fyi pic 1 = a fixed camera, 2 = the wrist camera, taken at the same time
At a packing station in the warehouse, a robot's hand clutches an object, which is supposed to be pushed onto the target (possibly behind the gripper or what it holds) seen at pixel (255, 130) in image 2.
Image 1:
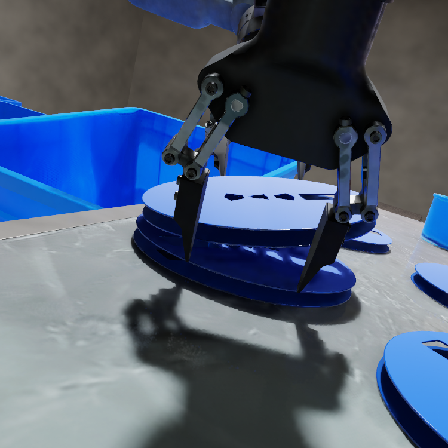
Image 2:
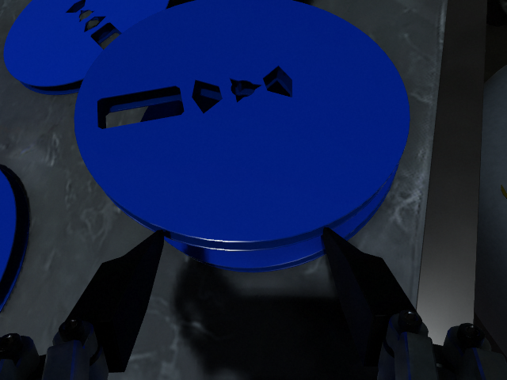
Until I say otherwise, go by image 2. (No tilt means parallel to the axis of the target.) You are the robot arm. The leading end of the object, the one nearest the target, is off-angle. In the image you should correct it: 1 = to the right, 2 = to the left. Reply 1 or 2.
1
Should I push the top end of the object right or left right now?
Left
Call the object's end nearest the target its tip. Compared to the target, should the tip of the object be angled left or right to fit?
Right.
